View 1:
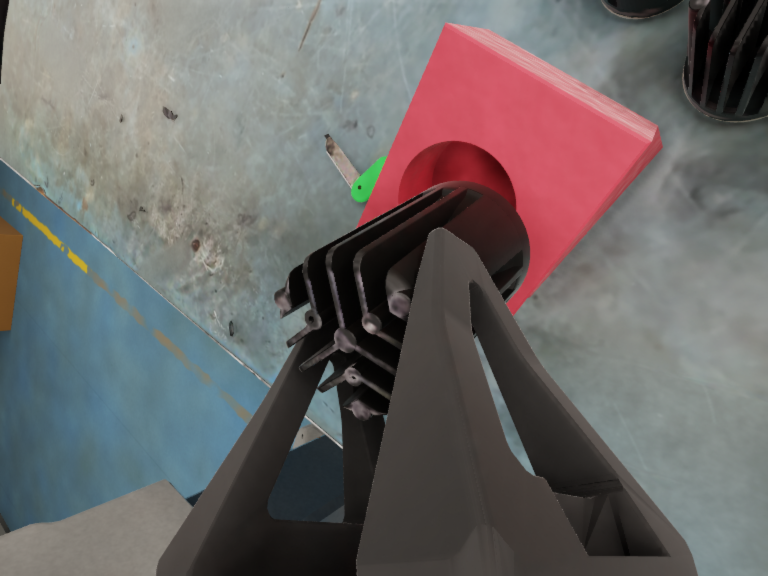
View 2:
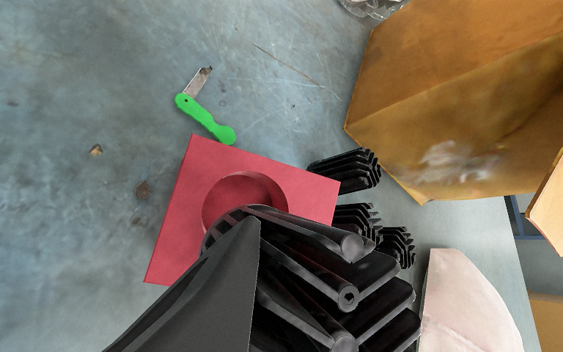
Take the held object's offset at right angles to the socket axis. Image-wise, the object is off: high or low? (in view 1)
Low
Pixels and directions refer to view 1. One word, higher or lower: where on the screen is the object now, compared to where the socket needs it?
lower
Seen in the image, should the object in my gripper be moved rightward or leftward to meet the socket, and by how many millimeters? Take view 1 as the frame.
Leftward, 16 mm
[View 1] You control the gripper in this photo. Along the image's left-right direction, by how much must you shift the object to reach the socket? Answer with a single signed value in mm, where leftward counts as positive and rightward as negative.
+16 mm
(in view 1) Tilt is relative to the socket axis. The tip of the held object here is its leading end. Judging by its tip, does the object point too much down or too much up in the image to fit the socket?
down
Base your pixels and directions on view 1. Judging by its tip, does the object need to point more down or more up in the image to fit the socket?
up
